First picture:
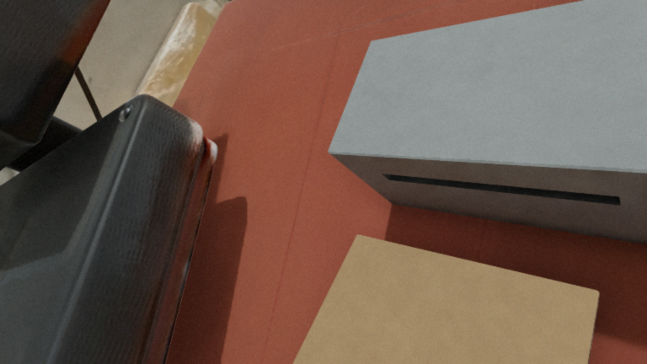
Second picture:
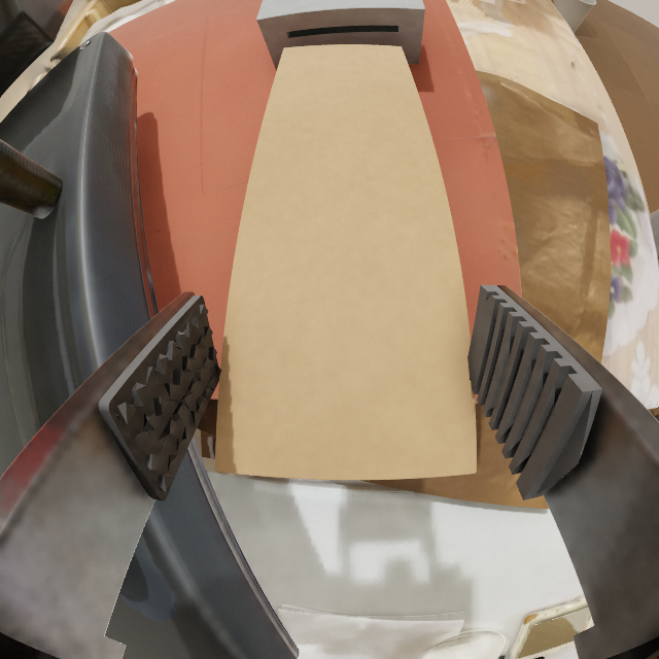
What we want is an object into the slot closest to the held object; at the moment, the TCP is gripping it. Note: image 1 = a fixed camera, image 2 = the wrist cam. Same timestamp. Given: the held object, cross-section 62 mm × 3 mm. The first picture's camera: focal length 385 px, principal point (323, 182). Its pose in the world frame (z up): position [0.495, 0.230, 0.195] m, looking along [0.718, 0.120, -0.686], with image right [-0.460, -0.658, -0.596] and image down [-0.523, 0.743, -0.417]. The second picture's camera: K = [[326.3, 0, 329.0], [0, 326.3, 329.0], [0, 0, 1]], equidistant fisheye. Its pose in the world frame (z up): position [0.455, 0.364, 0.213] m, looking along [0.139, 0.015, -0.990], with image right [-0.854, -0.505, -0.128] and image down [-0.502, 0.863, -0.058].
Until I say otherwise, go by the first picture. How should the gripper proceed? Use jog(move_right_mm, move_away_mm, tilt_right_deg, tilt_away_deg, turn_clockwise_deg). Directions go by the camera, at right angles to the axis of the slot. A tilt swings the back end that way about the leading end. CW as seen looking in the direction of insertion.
jog(0.6, 2.8, 3, 14, -4)
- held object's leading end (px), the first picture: (456, 259)
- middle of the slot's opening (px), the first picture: (479, 186)
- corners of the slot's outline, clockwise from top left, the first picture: (381, 173), (619, 196), (620, 205), (388, 180)
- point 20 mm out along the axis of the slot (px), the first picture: (460, 253)
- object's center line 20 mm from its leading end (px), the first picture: (431, 331)
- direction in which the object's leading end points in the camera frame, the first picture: [0.46, -0.78, 0.43]
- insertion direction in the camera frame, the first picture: [0.35, -0.90, 0.25]
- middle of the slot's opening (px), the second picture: (342, 29)
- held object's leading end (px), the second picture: (342, 46)
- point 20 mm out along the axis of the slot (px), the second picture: (342, 48)
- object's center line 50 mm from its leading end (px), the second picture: (343, 89)
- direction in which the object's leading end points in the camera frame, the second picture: [0.02, -0.96, 0.30]
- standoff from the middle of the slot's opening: 2.2 cm
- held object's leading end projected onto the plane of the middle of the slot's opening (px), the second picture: (342, 25)
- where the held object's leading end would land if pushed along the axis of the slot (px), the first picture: (477, 182)
